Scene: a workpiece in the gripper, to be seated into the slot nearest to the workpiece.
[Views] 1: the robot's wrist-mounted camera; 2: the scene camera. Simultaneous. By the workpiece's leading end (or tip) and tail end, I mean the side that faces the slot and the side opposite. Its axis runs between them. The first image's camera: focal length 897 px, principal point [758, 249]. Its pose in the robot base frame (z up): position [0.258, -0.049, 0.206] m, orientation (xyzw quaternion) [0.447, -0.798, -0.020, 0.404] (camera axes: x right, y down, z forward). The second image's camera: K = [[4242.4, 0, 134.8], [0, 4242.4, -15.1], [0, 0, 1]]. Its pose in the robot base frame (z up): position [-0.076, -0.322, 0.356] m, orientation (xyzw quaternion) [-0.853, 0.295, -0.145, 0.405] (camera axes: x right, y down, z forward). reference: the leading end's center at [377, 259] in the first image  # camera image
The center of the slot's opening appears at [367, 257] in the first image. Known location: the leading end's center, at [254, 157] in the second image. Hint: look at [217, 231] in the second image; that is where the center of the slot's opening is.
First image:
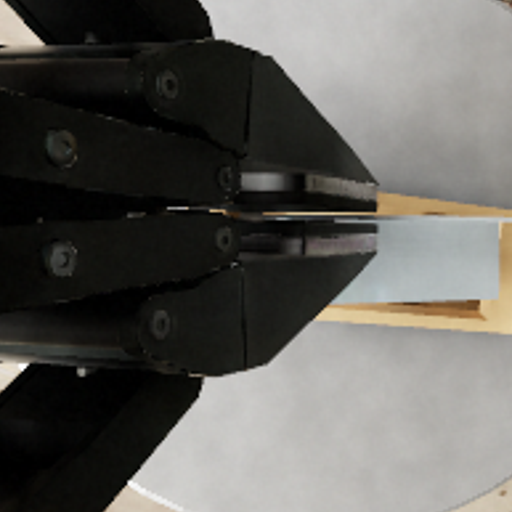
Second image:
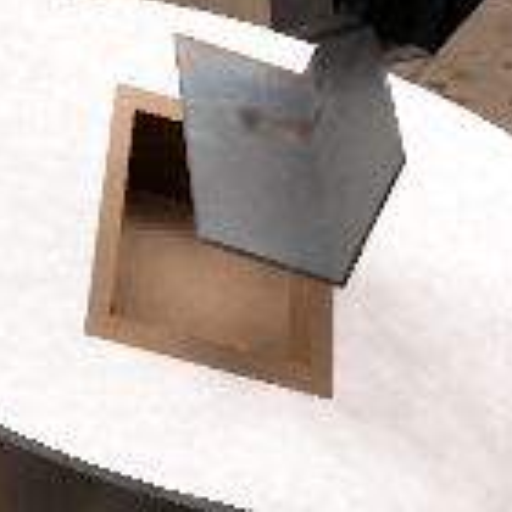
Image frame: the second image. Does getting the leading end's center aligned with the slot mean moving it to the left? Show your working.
Leading end at [254, 157], slot at [217, 231]
Gap along the axis ≈ 10.6 mm
Pushed straight in, it lands at [229, 238]
Its miss has a component of 13.0 px to the right
Scale that way ≈ 8.8 px/mm
Offset = 13.0 / 8.8 = 1.5 mm
=> yes
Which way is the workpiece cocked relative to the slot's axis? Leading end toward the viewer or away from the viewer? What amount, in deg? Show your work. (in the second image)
Leading end at [254, 157]
10 mm back along its center line: [289, 84]
If it were straight, that would be at [279, 80]
The difference has a component of 0.5 px toward the viewer
At about 3.62 px/mm, that's 0.5 / 3.62 = 0.1 mm
Its tail end leans asin(0.1 / 10) = 1° that way, so its leading end points away from the viewer
=> 1° away
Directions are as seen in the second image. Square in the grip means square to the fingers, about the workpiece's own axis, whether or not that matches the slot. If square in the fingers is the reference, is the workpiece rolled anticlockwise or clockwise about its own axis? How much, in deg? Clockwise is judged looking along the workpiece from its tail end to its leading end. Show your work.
Across its leading end, its midline runs from [184, 134] to [324, 180]
Square in the fingers, that would run from [184, 133] to [324, 181]
So it's rolled about 1° anticlockwise
=> 1° anticlockwise
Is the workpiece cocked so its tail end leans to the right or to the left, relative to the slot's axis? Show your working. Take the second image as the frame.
Leading end at [254, 157]
10 mm back along its center line: [289, 84]
If it were straight, that would be at [279, 80]
The difference has a component of 11.0 px to the right
At about 8.96 px/mm, that's 11.0 / 8.96 = 1.2 mm
Its tail end leans asin(1.2 / 10) = 7° that way, so its leading end points to the left
=> right
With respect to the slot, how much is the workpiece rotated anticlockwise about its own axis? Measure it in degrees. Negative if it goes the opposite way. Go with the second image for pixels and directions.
7
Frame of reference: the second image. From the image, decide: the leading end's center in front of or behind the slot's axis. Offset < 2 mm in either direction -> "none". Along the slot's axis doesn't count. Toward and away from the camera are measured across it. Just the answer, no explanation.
none
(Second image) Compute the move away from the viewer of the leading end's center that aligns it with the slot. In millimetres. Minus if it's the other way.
0.8
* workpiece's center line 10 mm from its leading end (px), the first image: [385, 261]
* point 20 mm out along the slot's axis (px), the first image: [375, 273]
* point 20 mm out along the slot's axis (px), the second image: [266, 78]
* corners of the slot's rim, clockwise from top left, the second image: [134, 108], [314, 157], [309, 367], [110, 313]
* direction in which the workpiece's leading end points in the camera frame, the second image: [-0.38, 0.83, 0.41]
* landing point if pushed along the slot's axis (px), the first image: [373, 251]
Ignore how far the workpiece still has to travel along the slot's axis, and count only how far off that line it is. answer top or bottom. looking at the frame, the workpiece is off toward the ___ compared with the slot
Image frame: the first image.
top
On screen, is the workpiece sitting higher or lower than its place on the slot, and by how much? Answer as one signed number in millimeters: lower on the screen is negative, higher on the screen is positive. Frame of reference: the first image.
+1.2 mm
